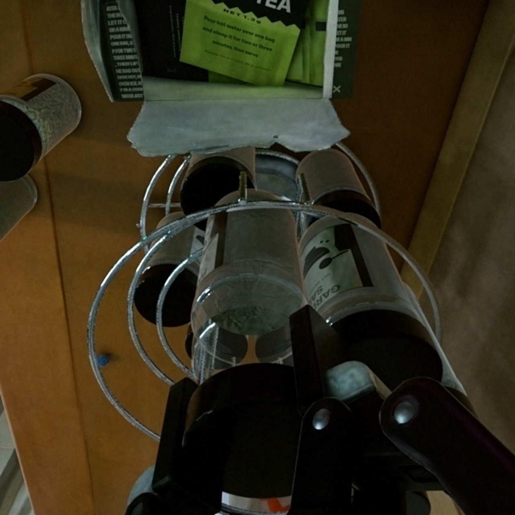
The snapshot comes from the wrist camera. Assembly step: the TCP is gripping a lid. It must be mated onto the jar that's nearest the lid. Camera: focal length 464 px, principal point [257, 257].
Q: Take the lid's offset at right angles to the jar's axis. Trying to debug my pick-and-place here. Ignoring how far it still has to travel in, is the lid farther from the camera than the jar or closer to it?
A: Farther

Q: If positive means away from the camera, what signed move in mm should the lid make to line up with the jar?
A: -2.5 mm

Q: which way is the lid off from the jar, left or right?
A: right

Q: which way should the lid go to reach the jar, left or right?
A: left

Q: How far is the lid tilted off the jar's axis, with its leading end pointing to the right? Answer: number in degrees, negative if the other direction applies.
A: +1

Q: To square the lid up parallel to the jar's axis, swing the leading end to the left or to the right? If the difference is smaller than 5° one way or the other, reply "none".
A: none
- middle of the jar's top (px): [251, 325]
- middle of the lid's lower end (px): [263, 416]
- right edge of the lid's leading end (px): [339, 416]
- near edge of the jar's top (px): [250, 275]
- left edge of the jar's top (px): [190, 325]
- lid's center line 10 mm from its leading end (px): [263, 446]
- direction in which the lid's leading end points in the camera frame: [0.01, -0.54, 0.84]
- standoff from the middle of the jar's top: 38.2 mm
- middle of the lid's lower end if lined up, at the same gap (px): [250, 410]
